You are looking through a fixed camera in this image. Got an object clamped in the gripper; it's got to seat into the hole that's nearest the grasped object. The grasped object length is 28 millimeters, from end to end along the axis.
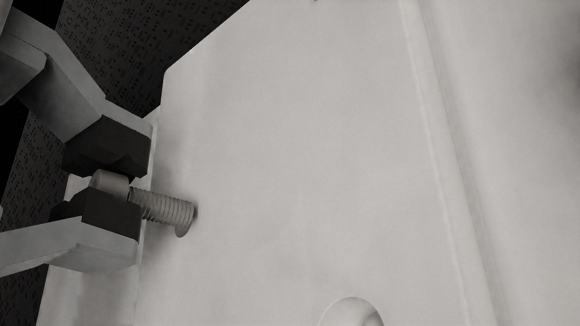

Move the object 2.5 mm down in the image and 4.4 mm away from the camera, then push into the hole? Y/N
No. Swing the object's rear end 5° up in the image and 9° toward the camera, pivoting on its leading end. Then make that move, and slide it straight in.
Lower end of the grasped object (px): [187, 215]
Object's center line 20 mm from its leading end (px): [121, 199]
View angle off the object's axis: 68°
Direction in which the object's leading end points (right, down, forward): [0.81, 0.28, 0.52]
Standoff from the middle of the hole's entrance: 2.2 mm
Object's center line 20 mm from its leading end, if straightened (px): [127, 194]
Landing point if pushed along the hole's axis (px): [193, 217]
